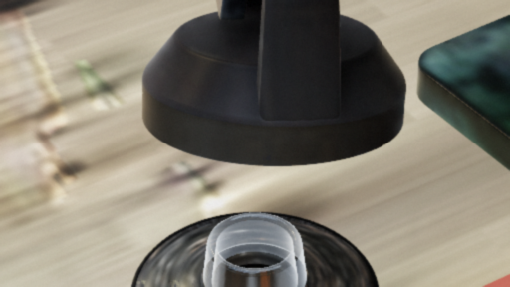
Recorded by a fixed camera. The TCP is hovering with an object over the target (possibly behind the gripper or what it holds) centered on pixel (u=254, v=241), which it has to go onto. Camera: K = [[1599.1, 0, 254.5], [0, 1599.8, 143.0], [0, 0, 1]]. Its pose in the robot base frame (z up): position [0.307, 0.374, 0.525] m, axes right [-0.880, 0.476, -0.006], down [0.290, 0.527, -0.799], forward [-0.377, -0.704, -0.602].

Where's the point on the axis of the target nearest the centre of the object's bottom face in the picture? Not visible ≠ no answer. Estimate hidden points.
(253, 153)
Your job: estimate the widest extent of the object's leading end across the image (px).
261 px
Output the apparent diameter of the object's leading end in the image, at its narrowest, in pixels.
95 px
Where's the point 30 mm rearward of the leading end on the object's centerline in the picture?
(275, 17)
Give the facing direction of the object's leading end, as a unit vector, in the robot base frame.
[0.14, 0.21, -0.97]
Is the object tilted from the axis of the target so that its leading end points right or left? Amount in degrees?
left, 1°
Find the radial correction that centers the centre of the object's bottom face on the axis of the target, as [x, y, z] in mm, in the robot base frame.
[13.6, 13.1, 0.0]
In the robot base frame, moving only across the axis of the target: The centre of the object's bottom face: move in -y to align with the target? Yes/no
no
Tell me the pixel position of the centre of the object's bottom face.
(273, 116)
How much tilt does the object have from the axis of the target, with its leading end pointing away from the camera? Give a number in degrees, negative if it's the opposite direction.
-15
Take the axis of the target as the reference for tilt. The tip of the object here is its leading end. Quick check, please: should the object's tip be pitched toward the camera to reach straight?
No
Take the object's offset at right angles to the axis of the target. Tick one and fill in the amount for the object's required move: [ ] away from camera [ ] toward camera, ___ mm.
Toward camera, 18.1 mm
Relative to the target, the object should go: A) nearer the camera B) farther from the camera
A
